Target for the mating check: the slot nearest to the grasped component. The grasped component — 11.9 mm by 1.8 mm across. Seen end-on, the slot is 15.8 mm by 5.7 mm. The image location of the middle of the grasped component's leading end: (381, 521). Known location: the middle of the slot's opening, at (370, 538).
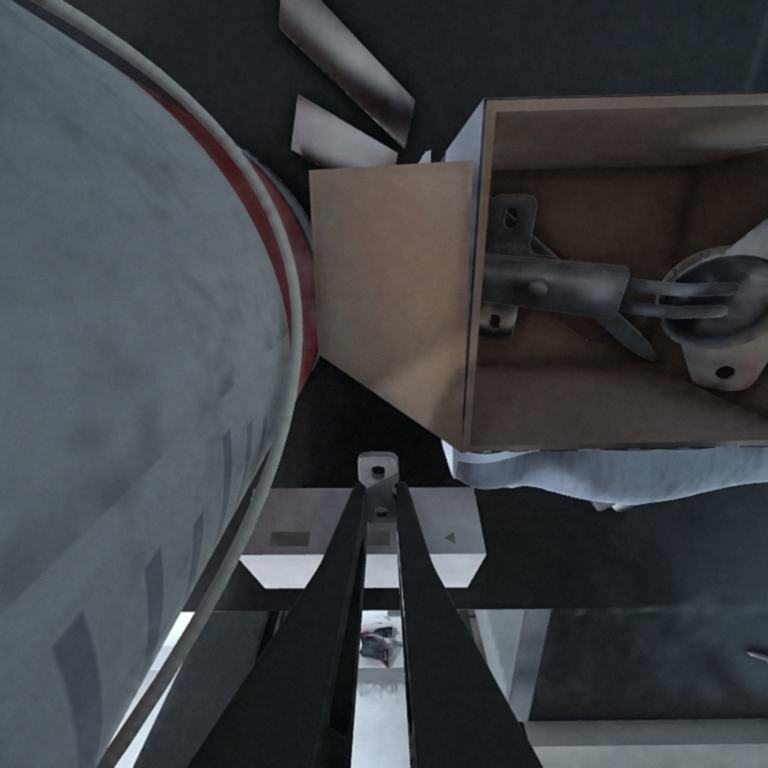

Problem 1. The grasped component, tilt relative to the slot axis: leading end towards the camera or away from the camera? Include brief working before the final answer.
Leading end at (381, 521)
30 mm back along its center line: (378, 472)
If it were straight, that would be at (380, 478)
The difference has a component of 6.3 px away from the camera
At about 3.1 px/mm, that's 6.3 / 3.1 = 2.0 mm
Its rear end leans asin(2.0 / 30) = 4° that way, so its leading end points towards the camera
Answer: Towards
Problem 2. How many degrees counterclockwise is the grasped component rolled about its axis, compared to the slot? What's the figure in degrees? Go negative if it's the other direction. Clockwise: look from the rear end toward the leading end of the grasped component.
-1
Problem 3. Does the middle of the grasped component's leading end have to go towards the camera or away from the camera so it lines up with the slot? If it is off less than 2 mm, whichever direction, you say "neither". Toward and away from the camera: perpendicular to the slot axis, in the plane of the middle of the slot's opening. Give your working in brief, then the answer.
Leading end at (381, 521), slot at (370, 538)
Gap along the axis ≈ 23.2 mm
Pushed straight in, it lands at (382, 545)
Its miss has a component of 8.0 px towards the camera
Scale that way ≈ 2.58 px/mm
Offset = 8.0 / 2.58 = 3.1 mm
Answer: Away
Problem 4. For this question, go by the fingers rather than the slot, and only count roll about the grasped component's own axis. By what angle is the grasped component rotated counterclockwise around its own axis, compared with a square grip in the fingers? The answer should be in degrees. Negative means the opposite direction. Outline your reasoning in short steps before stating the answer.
Across its leading end, its midline runs from (367, 521) to (396, 521)
Square in the fingers, that would run from (367, 521) to (396, 521)
So it's rolled about 0°
Answer: 0
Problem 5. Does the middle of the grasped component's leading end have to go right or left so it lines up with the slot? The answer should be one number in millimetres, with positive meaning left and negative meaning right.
+4.7
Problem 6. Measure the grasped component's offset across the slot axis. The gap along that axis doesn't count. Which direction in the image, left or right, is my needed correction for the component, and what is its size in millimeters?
Left, 4.7 mm
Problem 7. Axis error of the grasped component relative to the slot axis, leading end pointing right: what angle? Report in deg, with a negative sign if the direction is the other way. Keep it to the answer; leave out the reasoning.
+1
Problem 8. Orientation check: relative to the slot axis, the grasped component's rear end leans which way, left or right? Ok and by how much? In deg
Left, 1°
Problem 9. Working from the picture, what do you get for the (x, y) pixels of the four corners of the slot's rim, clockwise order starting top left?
(351, 531), (390, 531), (390, 545), (350, 545)
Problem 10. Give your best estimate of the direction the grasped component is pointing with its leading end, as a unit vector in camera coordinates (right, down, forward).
[0.03, 0.74, 0.68]
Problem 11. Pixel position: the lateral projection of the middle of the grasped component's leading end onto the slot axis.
(368, 513)
